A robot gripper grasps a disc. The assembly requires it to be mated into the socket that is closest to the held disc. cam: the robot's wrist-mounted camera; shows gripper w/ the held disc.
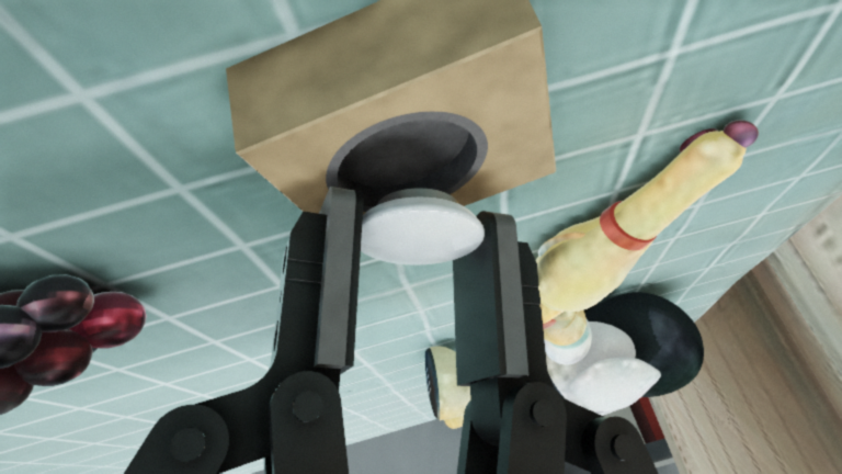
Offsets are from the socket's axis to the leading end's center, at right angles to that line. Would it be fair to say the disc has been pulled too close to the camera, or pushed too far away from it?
pushed

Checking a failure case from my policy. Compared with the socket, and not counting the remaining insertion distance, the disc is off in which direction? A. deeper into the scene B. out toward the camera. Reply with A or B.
A

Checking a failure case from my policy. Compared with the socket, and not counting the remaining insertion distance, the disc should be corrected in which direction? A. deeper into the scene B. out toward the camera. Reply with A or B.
B

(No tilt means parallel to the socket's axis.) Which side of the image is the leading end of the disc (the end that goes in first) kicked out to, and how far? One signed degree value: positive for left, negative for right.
-13.2°

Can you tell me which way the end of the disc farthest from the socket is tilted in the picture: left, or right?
Left
